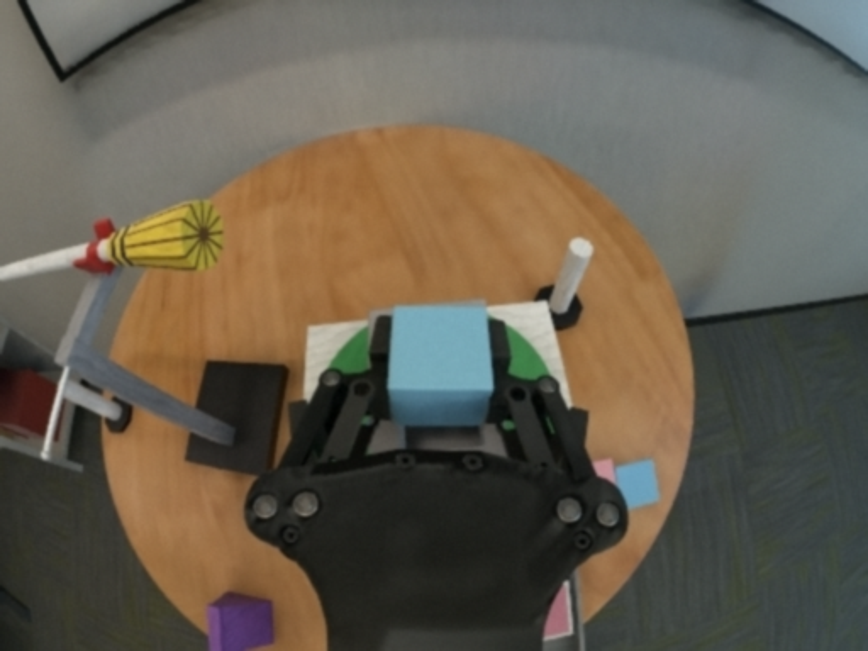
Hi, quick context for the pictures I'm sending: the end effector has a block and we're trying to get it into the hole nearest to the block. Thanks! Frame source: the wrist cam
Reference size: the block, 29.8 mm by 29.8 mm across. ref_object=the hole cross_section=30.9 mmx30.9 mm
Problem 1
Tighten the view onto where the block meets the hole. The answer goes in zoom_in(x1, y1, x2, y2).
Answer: zoom_in(340, 310, 530, 500)
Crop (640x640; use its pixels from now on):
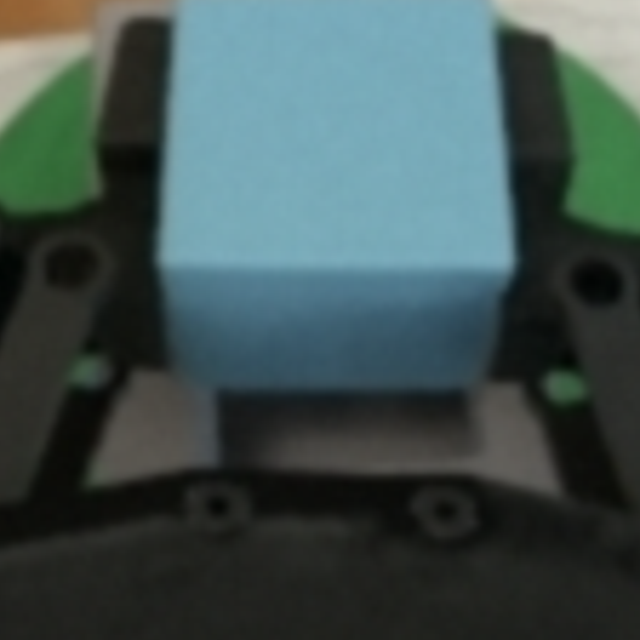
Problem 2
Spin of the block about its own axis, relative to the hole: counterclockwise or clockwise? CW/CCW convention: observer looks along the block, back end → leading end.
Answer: clockwise
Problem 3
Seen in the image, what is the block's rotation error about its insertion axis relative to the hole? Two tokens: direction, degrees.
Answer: clockwise 4
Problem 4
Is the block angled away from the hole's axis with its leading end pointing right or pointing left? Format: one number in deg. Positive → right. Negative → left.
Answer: -6
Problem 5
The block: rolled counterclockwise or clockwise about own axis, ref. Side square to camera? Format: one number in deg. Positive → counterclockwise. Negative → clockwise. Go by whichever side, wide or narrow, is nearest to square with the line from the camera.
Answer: 3
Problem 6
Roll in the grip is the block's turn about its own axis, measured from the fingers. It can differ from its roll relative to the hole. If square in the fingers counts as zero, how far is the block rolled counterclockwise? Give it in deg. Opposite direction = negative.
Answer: 2
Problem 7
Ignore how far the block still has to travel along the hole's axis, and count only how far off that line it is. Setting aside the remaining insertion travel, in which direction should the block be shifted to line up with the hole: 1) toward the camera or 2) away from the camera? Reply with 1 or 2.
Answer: 1
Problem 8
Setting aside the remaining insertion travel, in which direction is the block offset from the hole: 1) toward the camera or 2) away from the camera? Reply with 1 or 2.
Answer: 2
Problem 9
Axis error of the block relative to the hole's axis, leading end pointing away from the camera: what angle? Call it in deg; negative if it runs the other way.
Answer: -7
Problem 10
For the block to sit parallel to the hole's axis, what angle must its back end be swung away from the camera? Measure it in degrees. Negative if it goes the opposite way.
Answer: -7
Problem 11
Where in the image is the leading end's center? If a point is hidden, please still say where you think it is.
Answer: (327, 263)
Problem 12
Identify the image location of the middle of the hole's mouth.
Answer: (330, 334)
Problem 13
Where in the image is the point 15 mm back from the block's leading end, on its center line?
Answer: (331, 196)
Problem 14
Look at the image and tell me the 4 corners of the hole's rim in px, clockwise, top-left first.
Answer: (186, 218), (452, 191), (486, 456), (199, 482)
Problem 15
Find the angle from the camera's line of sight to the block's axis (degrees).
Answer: 26°
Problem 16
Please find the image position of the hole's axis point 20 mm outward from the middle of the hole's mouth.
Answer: (319, 279)
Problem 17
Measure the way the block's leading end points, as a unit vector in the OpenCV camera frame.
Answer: [-0.01, 0.58, 0.81]
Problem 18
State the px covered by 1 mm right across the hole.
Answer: 9.1
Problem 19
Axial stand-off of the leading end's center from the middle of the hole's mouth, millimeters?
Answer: 5.7 mm
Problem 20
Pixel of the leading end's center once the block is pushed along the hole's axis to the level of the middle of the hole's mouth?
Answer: (330, 279)
